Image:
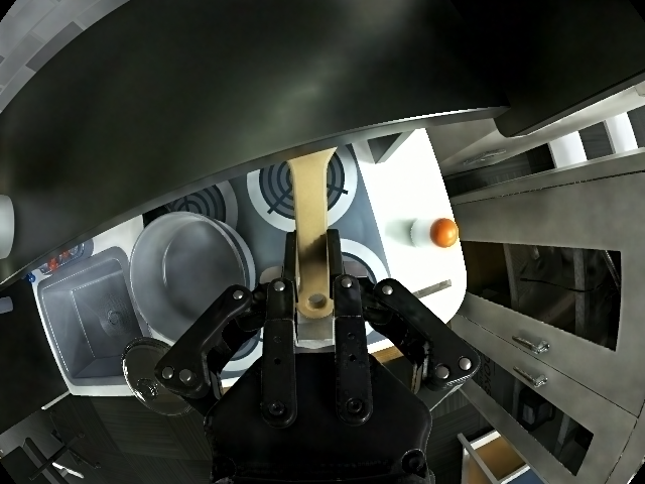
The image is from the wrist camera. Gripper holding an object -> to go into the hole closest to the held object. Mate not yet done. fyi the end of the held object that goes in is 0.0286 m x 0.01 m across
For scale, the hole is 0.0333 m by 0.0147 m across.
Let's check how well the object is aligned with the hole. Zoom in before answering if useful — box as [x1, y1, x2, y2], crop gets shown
[200, 140, 430, 370]
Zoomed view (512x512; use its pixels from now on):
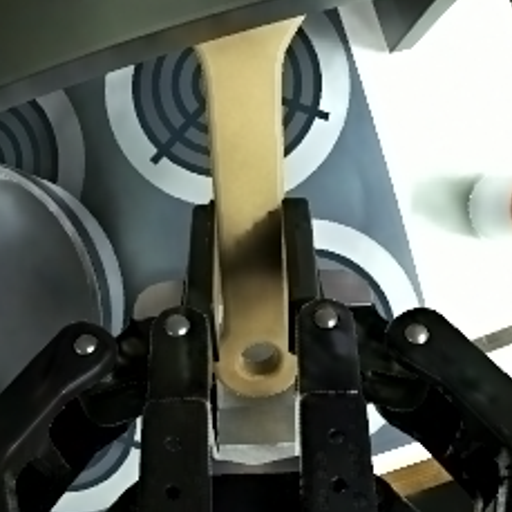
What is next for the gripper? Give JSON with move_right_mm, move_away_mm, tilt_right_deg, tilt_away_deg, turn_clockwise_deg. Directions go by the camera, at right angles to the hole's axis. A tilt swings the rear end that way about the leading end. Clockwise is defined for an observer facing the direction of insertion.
{"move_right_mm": 1.7, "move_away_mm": 2.6, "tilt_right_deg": 1, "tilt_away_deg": -8, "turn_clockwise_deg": 5}
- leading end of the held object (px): (260, 389)
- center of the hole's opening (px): (265, 389)
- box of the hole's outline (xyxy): [213, 371, 319, 408]
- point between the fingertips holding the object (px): (251, 229)
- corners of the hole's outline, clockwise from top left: (214, 375), (315, 371), (319, 403), (213, 408)
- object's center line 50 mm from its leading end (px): (251, 244)
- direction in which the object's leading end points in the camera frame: [0.04, 0.92, 0.38]
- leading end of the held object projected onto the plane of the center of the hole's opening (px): (260, 395)
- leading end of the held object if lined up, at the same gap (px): (265, 383)
